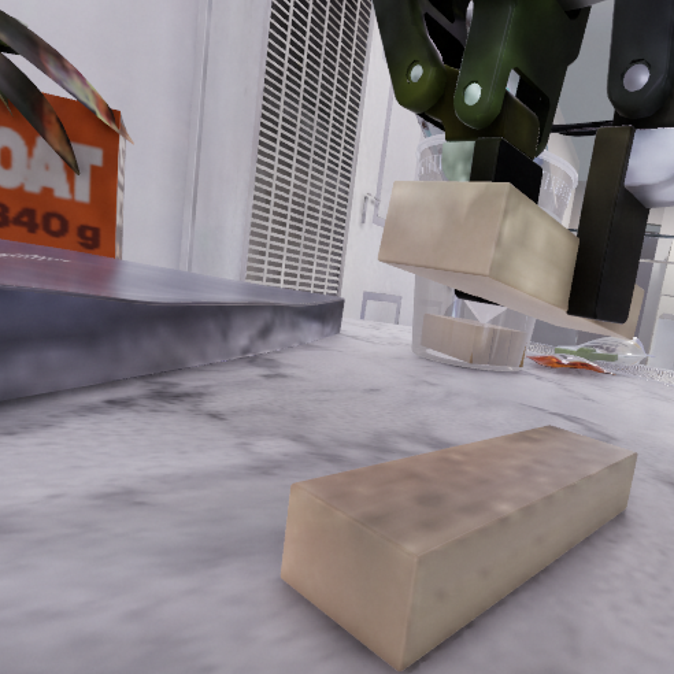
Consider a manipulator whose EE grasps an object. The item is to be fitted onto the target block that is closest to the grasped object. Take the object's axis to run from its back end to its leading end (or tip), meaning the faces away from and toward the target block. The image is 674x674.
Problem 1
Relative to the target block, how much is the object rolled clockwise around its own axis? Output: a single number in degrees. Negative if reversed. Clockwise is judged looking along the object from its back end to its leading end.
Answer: -1
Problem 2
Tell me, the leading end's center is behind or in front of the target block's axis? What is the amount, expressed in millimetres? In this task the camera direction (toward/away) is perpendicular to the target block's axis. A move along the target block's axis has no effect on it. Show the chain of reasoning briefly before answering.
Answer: Leading end at [533, 309], target block at [510, 463]
Gap along the axis ≈ 29.5 mm
Pushed straight on, it lands at [512, 431]
Its miss has a component of 31.5 px away from the viewer
Scale that way ≈ 1.3 px/mm
Offset = 31.5 / 1.3 = 24.2 mm
So: Behind, 24.2 mm
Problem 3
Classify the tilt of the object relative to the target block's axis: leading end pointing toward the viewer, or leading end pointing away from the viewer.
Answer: Toward
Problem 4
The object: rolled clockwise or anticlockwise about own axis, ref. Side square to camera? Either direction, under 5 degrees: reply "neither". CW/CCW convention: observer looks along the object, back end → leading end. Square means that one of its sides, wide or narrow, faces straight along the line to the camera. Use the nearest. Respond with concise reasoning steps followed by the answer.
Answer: Across its leading end, its midline runs from [490, 302] to [582, 318]
Square to the camera, that would run from [481, 297] to [586, 321]
So it's rolled about 30° clockwise
So: Clockwise
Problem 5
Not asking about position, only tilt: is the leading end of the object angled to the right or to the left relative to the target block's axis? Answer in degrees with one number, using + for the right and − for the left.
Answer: -3
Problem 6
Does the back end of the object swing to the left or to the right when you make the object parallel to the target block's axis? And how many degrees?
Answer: Left, 3 degrees
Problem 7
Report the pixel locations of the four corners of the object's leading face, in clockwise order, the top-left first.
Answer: [375, 260], [488, 276], [633, 340], [556, 325]
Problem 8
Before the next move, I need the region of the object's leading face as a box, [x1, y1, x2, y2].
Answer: [375, 260, 633, 340]
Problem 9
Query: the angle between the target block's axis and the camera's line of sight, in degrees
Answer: 72 degrees
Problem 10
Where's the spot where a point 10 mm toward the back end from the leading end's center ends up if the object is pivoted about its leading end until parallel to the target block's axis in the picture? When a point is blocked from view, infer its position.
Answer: [541, 266]
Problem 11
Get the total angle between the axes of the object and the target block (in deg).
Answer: 6 degrees
